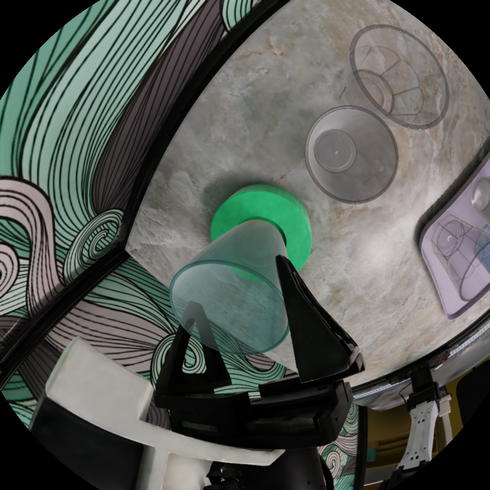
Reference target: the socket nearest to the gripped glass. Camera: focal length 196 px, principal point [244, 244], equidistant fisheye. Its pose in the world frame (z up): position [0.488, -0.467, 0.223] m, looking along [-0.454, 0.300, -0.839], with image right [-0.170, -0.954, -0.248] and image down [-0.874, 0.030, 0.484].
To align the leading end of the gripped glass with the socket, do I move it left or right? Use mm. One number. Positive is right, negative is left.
0.5
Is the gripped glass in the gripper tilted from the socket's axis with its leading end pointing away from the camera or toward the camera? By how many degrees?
away, 5.8°
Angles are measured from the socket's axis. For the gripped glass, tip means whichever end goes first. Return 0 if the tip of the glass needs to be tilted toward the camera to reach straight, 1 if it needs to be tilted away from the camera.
0
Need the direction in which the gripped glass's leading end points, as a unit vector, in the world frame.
[-0.09, 0.04, -0.99]
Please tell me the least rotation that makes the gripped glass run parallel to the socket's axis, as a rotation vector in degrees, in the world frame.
[-2, -5, 0]
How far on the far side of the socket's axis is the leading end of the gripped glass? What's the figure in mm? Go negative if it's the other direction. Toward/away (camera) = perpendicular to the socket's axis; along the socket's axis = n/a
0.3
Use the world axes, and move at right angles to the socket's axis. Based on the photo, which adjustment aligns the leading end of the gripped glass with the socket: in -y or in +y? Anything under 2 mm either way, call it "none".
none
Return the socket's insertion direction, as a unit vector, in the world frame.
[0.00, 0.00, -1.00]
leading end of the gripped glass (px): [257, 243]
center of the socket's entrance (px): [258, 242]
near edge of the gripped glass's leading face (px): [266, 221]
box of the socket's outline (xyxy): [232, 216, 286, 265]
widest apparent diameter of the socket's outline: 55 px
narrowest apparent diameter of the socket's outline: 47 px
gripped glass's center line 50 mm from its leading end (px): [248, 266]
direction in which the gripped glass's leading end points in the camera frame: [0.22, -0.40, 0.89]
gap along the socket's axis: 3.3 mm
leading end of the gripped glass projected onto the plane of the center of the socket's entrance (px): [258, 242]
